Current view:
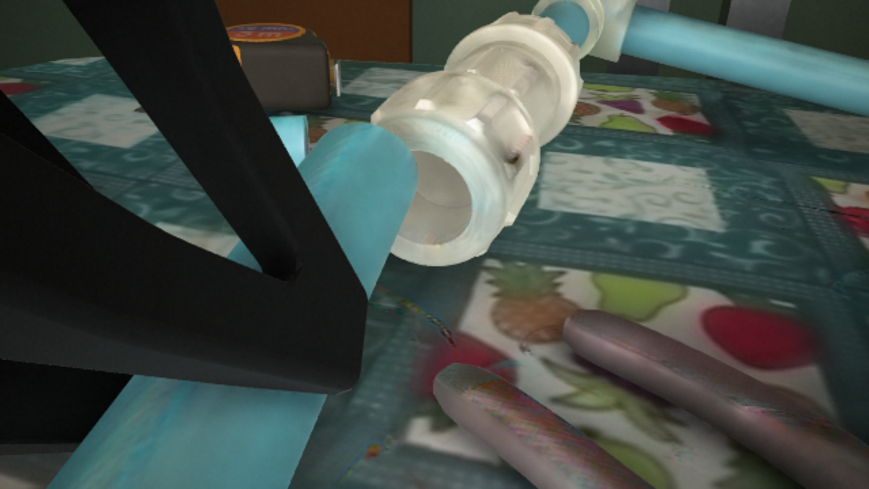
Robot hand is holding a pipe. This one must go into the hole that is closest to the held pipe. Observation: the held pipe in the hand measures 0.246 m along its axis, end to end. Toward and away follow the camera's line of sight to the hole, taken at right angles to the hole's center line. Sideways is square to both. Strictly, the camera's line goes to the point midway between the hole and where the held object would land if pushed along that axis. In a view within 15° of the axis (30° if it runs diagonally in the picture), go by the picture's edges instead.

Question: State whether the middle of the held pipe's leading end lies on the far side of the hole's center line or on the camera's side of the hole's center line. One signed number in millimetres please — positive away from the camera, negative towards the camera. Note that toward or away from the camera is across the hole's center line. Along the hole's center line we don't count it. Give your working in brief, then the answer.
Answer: Leading end at (365, 170), hole at (419, 199)
Gap along the axis ≈ 10.0 mm
Pushed straight in, it lands at (386, 151)
Its miss has a component of 12.8 px towards the camera
Scale that way ≈ 4.02 px/mm
Offset = 12.8 / 4.02 = 3.2 mm
Answer: -3.2
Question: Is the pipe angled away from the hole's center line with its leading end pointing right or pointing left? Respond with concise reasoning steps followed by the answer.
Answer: Leading end at (365, 170)
50 mm back along its center line: (262, 345)
If it were straight, that would be at (206, 322)
The difference has a component of 56.5 px right
At about 7.64 px/mm, that's 56.5 / 7.64 = 7.4 mm
Its back end leans asin(7.4 / 50) = 9° that way, so its leading end points left
Answer: left
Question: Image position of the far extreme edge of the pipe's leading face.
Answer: (337, 204)
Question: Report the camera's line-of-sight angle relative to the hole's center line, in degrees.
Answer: 34°
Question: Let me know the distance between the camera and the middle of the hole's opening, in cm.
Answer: 13.9 cm
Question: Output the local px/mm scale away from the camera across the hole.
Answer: 3.9
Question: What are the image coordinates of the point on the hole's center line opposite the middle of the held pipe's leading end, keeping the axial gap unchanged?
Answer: (401, 221)
